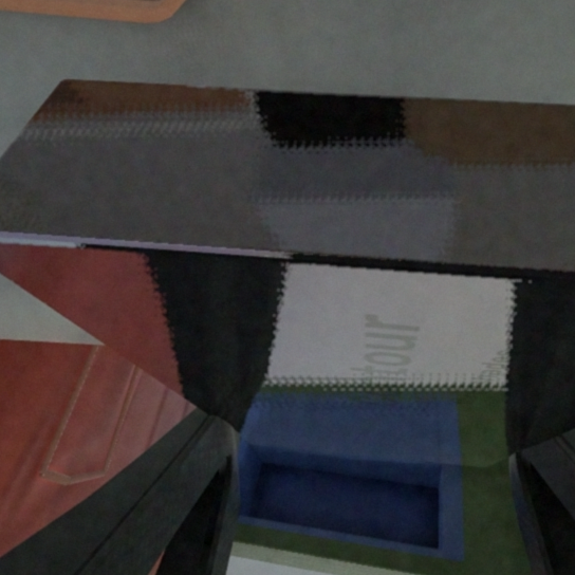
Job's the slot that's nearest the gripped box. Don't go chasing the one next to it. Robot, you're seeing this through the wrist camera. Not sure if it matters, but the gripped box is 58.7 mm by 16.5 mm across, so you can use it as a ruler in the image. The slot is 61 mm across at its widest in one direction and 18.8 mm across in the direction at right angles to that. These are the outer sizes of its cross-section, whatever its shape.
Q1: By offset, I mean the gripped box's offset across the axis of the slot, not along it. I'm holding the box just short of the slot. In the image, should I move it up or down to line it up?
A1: down

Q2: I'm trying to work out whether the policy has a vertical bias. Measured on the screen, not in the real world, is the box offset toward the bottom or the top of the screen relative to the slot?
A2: Top

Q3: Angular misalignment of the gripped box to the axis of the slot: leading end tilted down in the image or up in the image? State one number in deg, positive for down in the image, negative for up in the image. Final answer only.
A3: -9

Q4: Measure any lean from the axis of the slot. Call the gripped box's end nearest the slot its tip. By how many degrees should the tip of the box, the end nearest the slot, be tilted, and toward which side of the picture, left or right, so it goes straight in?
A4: 4° to the right

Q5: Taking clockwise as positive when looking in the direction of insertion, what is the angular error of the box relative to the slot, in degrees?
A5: -3°

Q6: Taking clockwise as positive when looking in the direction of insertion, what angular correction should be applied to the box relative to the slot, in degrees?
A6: 3°

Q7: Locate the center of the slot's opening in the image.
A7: x=332, y=487

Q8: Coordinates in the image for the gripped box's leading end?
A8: x=368, y=418

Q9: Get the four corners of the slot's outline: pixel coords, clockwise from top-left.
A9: x=241, y=436, x=442, y=464, x=442, y=549, x=218, y=511

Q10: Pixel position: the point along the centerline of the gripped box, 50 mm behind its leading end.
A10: x=371, y=363

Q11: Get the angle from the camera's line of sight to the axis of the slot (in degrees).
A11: 14 degrees

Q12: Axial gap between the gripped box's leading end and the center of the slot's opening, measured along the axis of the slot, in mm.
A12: Can't tell exactly when looking along the axis: roughly 11 to 27 mm. A look from the side would help.

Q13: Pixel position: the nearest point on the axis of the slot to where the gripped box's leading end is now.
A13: x=319, y=463

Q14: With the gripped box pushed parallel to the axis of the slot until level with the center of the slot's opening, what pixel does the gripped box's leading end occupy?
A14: x=374, y=447
